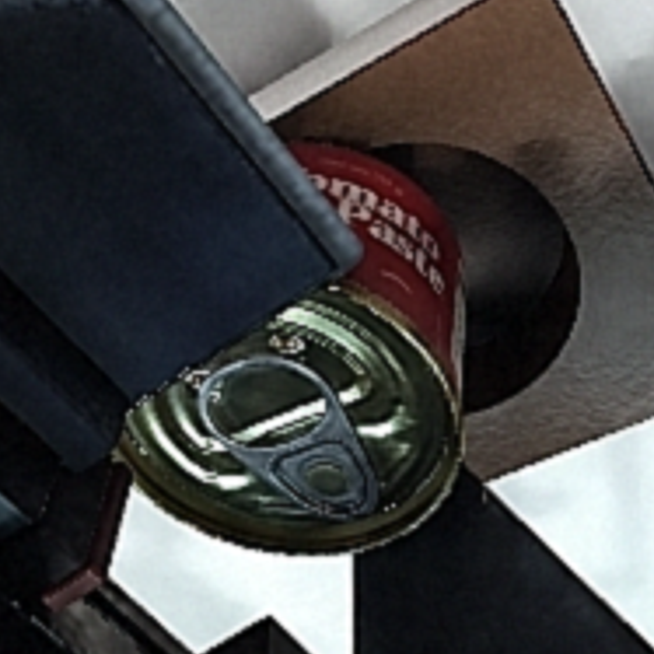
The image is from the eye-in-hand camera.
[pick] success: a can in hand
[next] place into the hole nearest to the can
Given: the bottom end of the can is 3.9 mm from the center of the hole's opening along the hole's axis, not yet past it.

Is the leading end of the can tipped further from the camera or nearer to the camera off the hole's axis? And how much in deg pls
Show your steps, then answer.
Leading end at x=317, y=270
30 mm back along its center line: x=280, y=386
If it were straight, that would be at x=288, y=364
The difference has a component of 23.9 px further from the camera
At about 5.7 px/mm, that's 23.9 / 5.7 = 4.2 mm
Its back end leans asin(4.2 / 30) = 8° that way, so its leading end points nearer to the camera
Answer: 8° nearer

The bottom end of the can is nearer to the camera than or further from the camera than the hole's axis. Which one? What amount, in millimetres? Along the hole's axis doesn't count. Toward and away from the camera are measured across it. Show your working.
Leading end at x=317, y=270, hole at x=420, y=290
Gap along the axis ≈ 3.9 mm
Pushed straight in, it lands at x=320, y=260
Its miss has a component of 9.8 px nearer to the camera
Scale that way ≈ 4.87 px/mm
Offset = 9.8 / 4.87 = 2.0 mm
Answer: 2.0 mm nearer

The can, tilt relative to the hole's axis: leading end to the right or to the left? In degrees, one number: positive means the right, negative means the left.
1

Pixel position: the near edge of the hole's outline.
x=451, y=144

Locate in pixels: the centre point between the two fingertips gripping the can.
x=298, y=313

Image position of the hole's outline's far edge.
x=393, y=416

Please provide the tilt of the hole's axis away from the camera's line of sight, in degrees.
28

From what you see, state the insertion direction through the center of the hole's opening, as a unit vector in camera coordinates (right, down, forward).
[0.13, -0.36, 0.92]

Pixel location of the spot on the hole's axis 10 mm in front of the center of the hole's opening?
x=418, y=317
